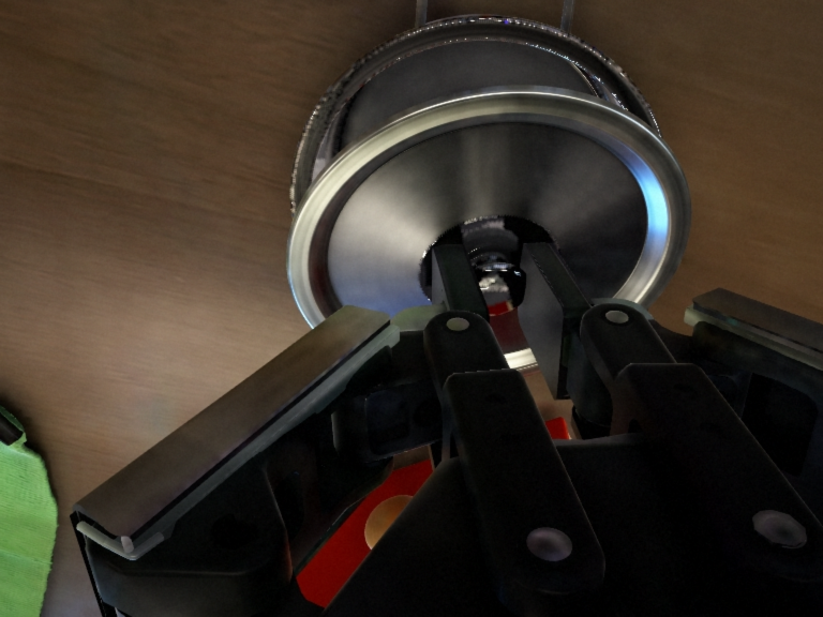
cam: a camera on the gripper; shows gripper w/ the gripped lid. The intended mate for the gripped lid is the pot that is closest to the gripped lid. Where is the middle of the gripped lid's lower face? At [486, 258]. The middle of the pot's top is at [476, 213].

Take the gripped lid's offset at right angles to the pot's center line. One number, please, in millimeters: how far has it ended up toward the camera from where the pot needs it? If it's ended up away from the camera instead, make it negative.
-4.1 mm

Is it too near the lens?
No
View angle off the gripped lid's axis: 46°
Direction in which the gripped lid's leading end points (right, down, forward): [-0.08, -0.74, 0.66]
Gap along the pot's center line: 16.3 mm
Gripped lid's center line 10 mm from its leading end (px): [493, 287]
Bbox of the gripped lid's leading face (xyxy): [318, 112, 656, 360]
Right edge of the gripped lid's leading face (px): [655, 232]

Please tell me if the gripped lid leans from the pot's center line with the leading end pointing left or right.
Left

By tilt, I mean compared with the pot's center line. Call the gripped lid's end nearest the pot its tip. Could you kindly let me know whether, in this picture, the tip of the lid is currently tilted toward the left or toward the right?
The tip is tilted toward the left.

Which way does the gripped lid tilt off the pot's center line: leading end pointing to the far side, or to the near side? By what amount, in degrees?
Near side, 13°

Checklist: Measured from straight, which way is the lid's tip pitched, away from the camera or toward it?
The tip is pitched 13° toward the camera.
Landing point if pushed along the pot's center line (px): [483, 226]
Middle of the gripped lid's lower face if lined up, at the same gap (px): [478, 245]
